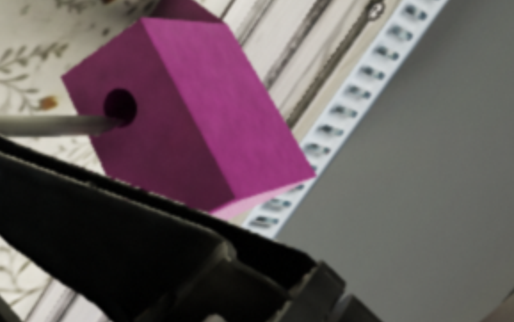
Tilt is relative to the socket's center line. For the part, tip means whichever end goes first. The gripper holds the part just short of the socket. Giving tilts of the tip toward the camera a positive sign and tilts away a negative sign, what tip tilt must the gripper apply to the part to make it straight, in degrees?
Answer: +2°

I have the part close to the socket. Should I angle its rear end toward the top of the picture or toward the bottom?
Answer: Bottom

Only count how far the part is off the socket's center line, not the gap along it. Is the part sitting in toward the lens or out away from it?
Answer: in

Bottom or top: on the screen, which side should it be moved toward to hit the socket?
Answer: top

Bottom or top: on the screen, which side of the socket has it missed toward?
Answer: bottom
